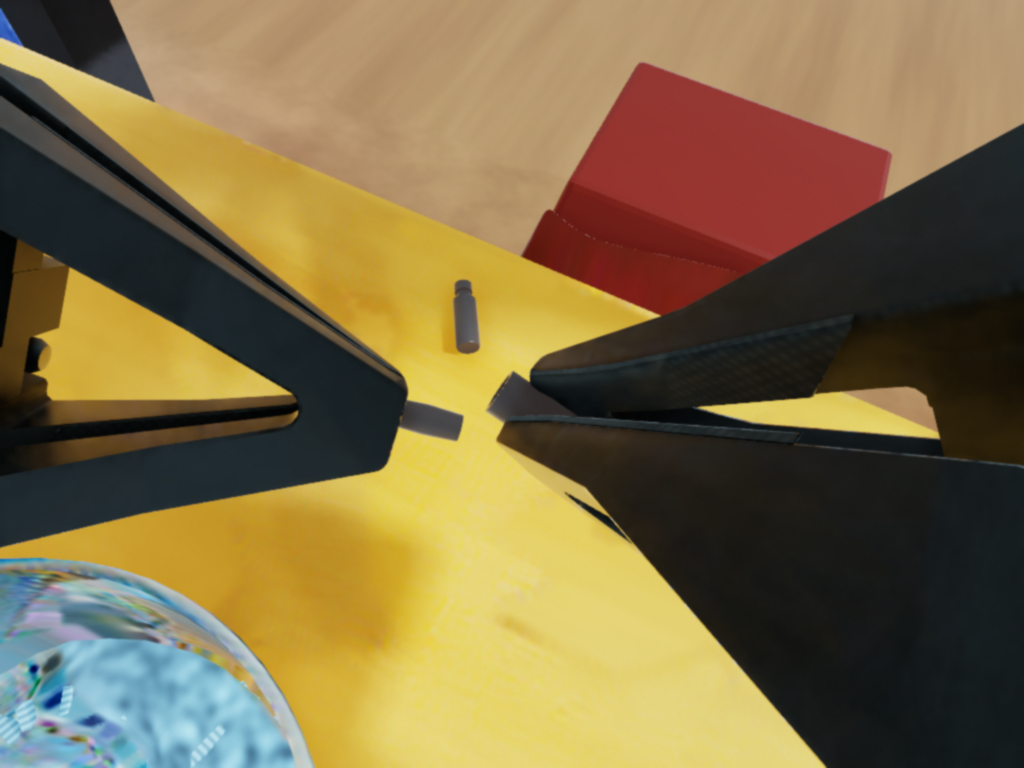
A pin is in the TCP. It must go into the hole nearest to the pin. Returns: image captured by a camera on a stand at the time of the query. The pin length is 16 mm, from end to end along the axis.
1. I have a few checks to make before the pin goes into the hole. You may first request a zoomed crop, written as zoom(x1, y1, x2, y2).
zoom(350, 330, 540, 520)
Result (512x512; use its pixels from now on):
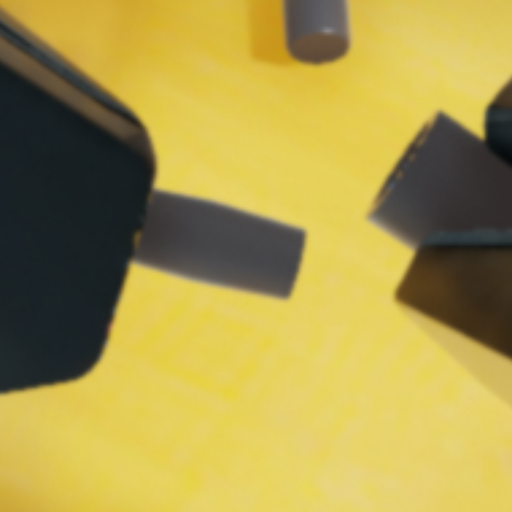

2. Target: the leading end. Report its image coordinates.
(296,264)

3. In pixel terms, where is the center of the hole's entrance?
(401,163)

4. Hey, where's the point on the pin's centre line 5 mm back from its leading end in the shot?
(217,244)

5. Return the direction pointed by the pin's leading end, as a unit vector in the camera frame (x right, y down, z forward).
[0.95, 0.26, 0.17]

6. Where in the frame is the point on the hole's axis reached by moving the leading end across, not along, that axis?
(374,145)

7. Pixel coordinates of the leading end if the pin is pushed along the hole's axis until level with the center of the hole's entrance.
(324,283)

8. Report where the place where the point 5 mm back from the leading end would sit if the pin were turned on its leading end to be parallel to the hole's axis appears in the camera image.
(228,220)

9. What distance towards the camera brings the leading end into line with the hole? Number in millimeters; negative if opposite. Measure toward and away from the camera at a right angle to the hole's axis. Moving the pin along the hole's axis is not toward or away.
-1.7

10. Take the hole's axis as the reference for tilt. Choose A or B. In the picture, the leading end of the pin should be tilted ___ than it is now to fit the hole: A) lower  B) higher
A

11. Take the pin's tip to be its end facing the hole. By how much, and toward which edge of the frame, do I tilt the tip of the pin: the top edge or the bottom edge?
19° toward the bottom edge

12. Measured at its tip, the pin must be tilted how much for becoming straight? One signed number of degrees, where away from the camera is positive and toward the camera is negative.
-5°
